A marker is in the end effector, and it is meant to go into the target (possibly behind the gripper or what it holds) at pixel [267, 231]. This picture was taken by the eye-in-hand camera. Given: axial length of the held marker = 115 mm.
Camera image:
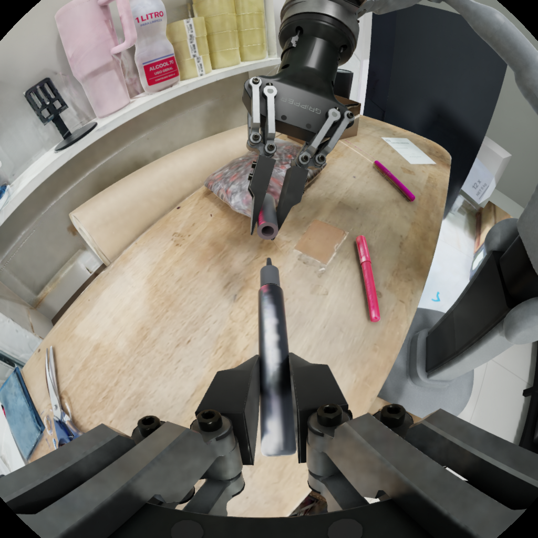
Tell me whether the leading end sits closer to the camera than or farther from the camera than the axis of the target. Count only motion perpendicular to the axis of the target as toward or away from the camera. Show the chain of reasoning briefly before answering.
Leading end at (268, 258), target at (267, 231)
Gap along the axis ≈ 25.1 mm
Pushed straight in, it lands at (267, 236)
Its miss has a component of 5.1 px farther from the camera
Scale that way ≈ 1.12 px/mm
Offset = 5.1 / 1.12 = 4.6 mm
=> farther
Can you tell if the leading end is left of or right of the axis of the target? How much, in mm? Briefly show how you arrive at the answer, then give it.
Leading end at (268, 258), target at (267, 231)
Gap along the axis ≈ 25.1 mm
Pushed straight in, it lands at (267, 236)
Its miss has a component of 0.5 px left
Scale that way ≈ 1.38 px/mm
Offset = 0.5 / 1.38 = 0.4 mm
=> 0.4 mm left
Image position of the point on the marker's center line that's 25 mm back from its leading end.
(270, 287)
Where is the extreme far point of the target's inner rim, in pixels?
(268, 236)
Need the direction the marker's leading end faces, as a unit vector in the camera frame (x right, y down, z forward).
[-0.03, -0.68, 0.73]
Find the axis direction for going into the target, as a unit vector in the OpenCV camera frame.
[-0.04, -0.69, 0.72]
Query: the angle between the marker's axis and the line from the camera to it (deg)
41
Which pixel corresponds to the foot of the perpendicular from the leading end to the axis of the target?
(269, 253)
